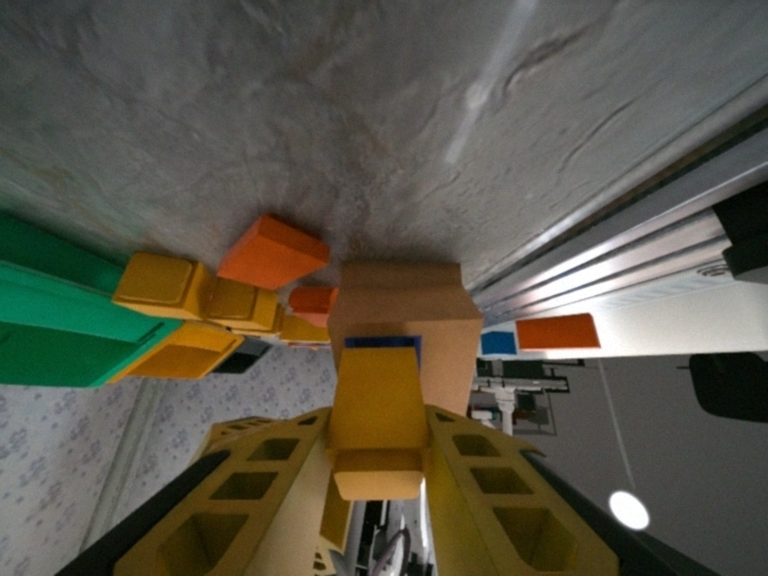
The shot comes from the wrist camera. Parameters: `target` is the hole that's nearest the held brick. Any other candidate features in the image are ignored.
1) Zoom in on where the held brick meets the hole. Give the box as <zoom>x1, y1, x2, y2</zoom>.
<zoom>260, 280, 500, 520</zoom>
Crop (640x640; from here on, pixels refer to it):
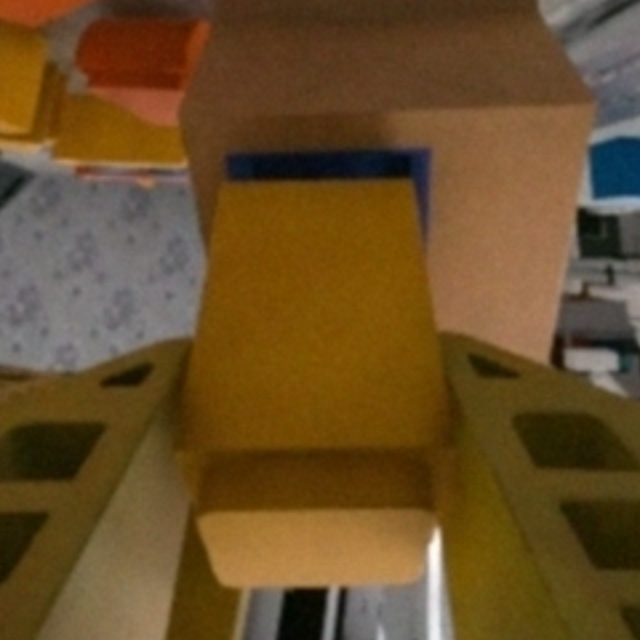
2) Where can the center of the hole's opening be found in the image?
(332, 226)
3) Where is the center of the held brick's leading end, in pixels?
(319, 241)
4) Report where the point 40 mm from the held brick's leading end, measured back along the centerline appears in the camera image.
(318, 518)
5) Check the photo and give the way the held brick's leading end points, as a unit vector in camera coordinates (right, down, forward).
[-0.01, -0.55, 0.83]
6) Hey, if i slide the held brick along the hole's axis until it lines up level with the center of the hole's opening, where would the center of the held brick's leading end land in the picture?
(319, 225)
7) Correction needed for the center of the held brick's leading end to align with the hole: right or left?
Right
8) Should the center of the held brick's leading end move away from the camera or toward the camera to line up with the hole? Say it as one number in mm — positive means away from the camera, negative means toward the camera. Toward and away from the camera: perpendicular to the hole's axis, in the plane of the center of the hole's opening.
0
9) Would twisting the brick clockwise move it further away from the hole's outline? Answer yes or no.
Yes
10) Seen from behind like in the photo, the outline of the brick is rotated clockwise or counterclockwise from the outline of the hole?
clockwise
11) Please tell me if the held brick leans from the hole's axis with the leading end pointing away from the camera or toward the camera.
Toward
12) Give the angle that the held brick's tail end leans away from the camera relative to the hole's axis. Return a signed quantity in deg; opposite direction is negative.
+6
